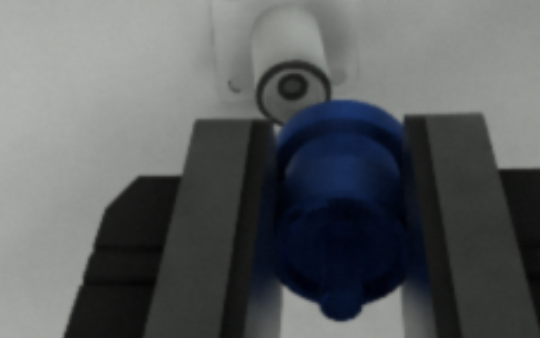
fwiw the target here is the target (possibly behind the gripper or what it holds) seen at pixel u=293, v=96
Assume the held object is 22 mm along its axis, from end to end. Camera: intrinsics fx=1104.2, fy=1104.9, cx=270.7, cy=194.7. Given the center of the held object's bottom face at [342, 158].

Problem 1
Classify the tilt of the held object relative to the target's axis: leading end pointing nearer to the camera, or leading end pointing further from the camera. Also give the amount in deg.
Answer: Nearer, 1 degree
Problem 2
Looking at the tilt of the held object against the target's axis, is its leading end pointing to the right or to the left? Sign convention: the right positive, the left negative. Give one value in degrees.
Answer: 6
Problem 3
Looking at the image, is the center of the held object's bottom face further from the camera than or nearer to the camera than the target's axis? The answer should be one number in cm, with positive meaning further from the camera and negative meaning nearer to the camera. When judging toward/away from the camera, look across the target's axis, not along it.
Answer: 0.07
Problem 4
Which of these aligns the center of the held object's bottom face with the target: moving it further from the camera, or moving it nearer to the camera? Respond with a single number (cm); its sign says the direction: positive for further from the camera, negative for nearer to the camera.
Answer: -0.07
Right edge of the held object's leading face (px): [414, 150]
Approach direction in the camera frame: [-0.05, -0.56, 0.83]
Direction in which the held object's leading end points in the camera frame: [0.05, -0.59, 0.81]
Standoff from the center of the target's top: 1.29 cm
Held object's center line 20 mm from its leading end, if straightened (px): [366, 283]
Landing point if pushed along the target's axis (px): [330, 96]
